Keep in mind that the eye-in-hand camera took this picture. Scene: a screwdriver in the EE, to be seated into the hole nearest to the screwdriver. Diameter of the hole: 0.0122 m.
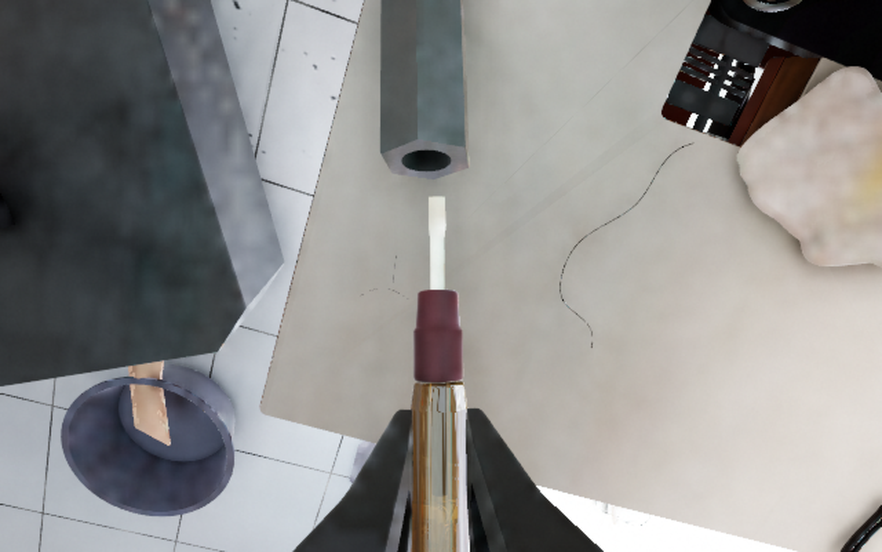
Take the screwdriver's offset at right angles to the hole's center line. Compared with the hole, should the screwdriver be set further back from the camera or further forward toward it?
Further back

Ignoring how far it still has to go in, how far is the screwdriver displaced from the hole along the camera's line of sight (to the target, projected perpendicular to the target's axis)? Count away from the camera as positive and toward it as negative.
-3.2 mm

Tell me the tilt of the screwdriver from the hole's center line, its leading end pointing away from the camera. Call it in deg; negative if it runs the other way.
-5

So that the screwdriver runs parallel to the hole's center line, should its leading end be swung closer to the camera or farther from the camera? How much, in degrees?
farther, 5 degrees
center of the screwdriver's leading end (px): (436, 197)
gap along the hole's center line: 10.5 mm
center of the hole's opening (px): (426, 161)
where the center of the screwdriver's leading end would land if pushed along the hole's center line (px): (435, 155)
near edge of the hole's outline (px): (425, 149)
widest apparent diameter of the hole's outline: 50 px
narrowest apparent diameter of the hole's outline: 22 px
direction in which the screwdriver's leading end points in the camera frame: [-0.01, -0.99, 0.13]
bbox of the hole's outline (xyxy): [401, 149, 451, 171]
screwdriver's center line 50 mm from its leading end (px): (438, 417)

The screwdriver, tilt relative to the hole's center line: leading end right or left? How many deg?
0 degrees
